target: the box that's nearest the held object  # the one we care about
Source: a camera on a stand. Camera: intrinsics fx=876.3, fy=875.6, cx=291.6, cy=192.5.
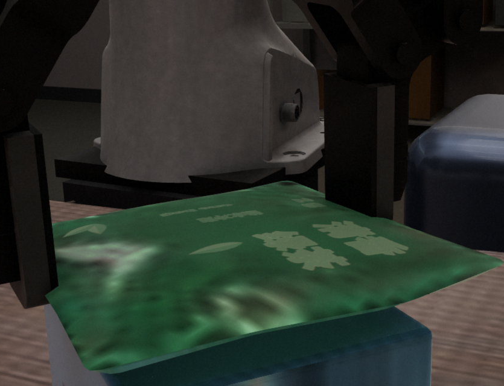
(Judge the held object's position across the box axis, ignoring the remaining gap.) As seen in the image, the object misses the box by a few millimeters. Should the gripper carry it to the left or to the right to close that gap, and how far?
To the left, 2 mm

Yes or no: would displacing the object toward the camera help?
No

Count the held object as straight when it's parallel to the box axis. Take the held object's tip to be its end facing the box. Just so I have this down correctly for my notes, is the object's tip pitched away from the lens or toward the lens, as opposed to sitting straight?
Toward

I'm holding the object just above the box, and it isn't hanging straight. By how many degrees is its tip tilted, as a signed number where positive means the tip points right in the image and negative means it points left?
2°

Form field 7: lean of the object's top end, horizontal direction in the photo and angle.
Left, 2°
